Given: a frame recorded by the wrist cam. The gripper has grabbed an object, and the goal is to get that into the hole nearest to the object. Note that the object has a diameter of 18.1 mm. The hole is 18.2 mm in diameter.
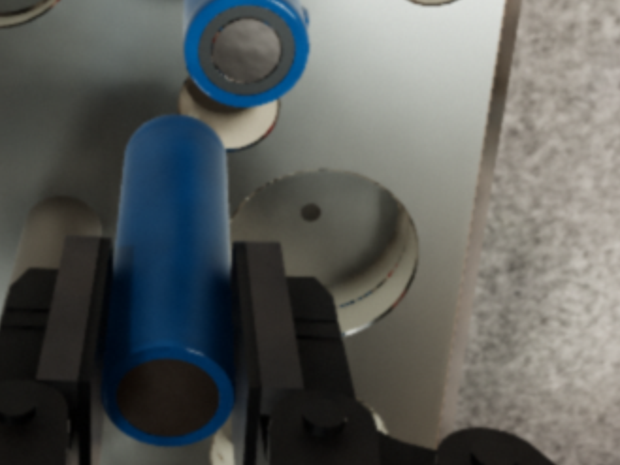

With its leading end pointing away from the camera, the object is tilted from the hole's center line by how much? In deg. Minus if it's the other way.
-4.4
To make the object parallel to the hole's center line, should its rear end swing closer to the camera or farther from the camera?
Closer
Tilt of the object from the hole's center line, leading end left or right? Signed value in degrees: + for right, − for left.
0.8
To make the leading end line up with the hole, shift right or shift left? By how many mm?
10.1 mm right
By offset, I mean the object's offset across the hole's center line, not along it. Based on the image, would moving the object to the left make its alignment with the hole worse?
Yes
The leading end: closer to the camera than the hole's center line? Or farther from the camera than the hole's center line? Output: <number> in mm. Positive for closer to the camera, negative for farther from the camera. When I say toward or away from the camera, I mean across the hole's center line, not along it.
-2.5
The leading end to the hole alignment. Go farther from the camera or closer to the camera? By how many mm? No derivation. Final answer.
2.5 mm closer
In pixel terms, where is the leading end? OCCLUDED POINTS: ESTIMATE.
[175, 156]
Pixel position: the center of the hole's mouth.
[228, 105]
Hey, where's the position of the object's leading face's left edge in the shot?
[124, 158]
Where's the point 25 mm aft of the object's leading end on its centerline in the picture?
[172, 235]
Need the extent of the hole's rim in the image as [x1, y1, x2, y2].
[180, 60, 277, 149]
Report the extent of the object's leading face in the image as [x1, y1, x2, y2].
[124, 112, 226, 199]
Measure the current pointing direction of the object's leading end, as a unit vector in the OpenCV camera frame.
[0.04, -0.51, 0.86]
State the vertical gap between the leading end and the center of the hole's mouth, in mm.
16.1
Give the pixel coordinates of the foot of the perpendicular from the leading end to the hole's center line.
[231, 142]
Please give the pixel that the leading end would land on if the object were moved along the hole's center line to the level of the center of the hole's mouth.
[176, 119]
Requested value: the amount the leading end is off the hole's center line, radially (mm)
10.4
